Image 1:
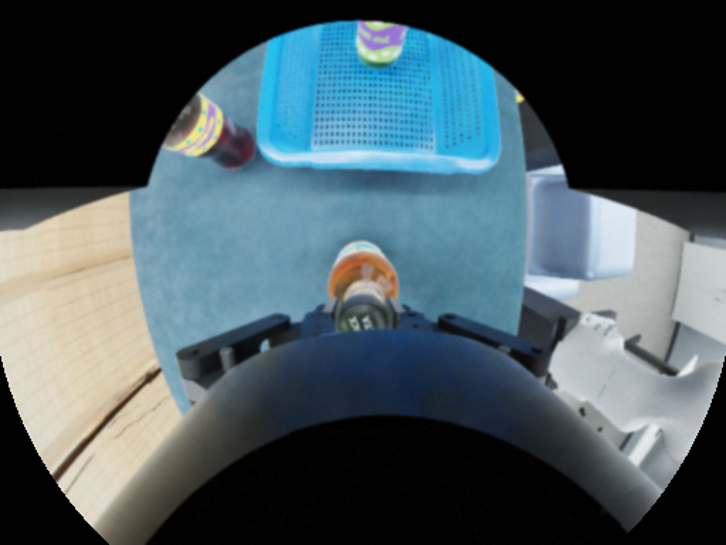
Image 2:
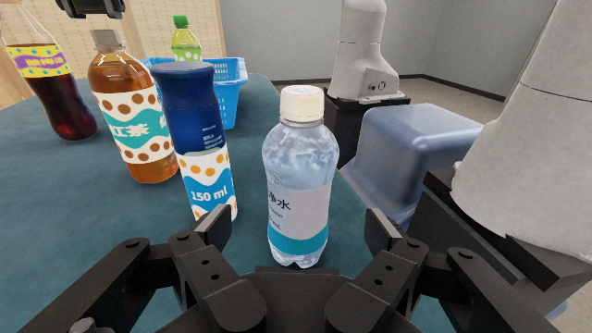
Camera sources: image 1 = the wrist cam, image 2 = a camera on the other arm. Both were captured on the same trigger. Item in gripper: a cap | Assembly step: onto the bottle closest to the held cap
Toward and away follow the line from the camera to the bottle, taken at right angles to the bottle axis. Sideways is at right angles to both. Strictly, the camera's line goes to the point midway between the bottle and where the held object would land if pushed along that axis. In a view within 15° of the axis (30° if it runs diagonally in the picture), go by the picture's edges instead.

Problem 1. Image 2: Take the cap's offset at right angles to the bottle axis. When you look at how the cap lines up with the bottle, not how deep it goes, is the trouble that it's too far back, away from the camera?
Yes
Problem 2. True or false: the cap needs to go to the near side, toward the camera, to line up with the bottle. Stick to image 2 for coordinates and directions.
True
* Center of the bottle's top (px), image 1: x=365, y=308
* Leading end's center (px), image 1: x=362, y=315
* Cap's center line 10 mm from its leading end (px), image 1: x=363, y=321
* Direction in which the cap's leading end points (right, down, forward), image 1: [-0.01, -0.24, 0.97]
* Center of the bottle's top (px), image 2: x=103, y=29
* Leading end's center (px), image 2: x=95, y=13
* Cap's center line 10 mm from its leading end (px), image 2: x=90, y=2
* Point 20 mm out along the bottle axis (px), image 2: x=95, y=7
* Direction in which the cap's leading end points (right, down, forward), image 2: [-0.01, 0.82, 0.57]
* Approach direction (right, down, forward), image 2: [-0.02, 0.84, 0.54]
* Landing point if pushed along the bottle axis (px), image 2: x=101, y=29
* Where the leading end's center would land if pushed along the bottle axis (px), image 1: x=362, y=307
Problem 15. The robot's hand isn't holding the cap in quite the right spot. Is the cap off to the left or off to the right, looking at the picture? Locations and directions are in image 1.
It's off to the left.
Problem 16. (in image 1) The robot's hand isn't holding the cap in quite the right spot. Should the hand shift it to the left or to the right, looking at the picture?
It should shift it to the right.
